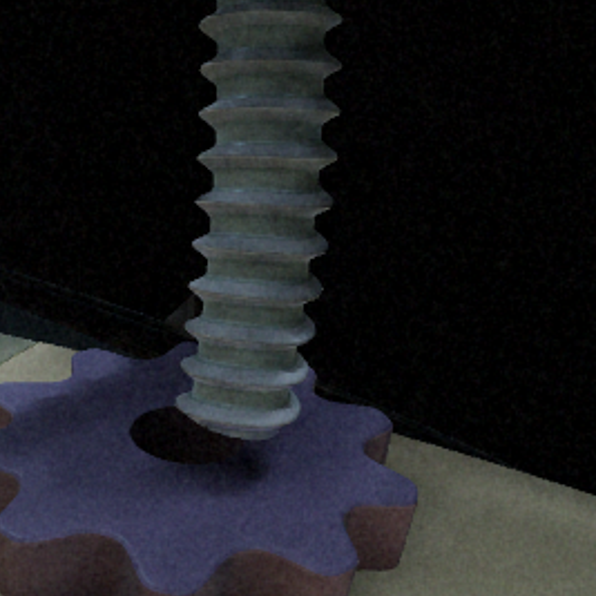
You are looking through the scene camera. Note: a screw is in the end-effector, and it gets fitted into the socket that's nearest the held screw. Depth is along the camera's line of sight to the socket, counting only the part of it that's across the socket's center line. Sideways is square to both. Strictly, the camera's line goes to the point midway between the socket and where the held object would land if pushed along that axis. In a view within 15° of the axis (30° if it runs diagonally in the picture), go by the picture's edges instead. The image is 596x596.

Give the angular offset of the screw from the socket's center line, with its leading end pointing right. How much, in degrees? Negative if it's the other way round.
-4.5

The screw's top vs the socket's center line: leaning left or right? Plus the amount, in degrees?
4.5° right

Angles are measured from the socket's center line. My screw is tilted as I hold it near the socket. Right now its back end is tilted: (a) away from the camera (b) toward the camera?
a

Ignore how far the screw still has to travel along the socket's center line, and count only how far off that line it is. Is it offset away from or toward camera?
Toward

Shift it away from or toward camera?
Away

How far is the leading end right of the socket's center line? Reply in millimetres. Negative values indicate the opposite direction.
4.2

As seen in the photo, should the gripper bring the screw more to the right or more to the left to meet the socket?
It should bring it more to the left.
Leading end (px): (227, 420)
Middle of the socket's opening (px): (188, 431)
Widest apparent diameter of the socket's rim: 114 px
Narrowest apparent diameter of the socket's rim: 57 px
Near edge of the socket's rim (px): (183, 462)
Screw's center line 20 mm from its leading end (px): (254, 220)
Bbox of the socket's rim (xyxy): [130, 404, 244, 463]
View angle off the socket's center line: 61.0°
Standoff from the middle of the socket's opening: 5.7 mm
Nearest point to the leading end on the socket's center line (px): (191, 385)
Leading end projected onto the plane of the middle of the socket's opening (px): (222, 469)
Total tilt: 5.2°
